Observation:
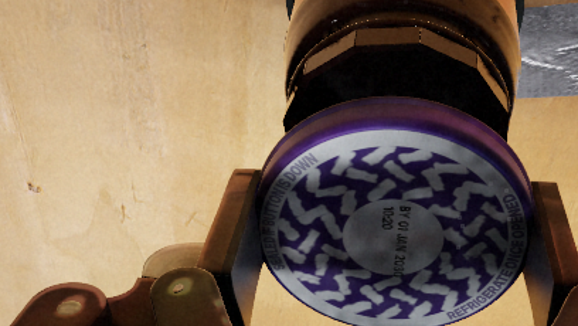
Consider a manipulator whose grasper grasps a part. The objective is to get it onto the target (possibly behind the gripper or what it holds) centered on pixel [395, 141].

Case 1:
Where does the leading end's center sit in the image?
(394, 214)
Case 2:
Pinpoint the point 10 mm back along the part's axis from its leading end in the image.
(392, 242)
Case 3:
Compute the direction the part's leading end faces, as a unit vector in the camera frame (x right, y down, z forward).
[0.03, -0.65, 0.76]
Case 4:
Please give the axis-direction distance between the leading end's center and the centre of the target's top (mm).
25.5
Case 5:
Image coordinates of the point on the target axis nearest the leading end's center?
(390, 207)
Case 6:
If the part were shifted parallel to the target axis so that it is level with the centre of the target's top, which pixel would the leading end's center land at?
(399, 148)
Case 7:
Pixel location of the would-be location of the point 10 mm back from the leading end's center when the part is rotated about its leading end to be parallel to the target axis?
(392, 244)
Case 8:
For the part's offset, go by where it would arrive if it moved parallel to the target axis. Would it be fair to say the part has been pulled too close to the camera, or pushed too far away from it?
pushed
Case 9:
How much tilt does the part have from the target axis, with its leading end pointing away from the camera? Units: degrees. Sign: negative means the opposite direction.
4
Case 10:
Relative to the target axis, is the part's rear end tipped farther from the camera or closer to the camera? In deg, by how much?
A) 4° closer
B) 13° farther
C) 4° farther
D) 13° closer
A
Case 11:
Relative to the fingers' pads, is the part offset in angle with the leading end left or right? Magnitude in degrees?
1° right
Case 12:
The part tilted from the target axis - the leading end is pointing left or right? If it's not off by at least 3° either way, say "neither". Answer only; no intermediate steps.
neither
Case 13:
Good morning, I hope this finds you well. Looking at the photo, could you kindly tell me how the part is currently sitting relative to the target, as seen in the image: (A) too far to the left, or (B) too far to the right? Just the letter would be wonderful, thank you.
B
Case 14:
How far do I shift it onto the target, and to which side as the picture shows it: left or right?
1.0 mm to the left
